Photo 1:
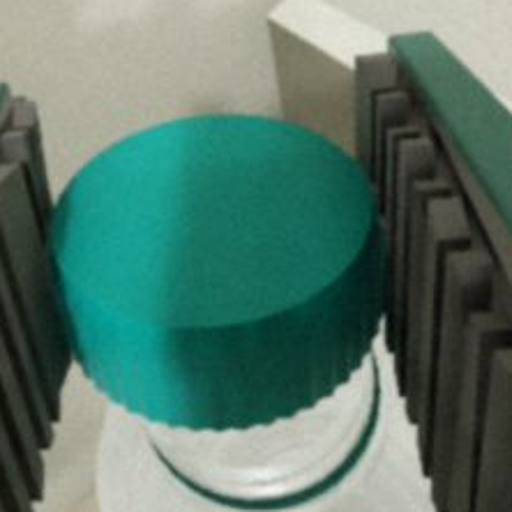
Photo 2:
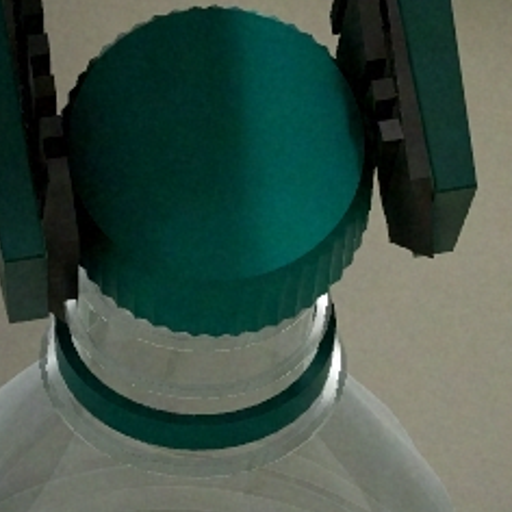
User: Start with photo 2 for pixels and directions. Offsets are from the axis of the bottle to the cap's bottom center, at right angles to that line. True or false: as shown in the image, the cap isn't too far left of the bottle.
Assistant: True
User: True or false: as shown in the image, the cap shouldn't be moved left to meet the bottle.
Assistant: False
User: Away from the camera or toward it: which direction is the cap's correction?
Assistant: Away from the camera.
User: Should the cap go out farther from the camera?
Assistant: Yes
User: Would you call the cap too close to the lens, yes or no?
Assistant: Yes
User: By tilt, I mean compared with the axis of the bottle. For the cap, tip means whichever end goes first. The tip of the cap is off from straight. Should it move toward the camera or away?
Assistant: toward
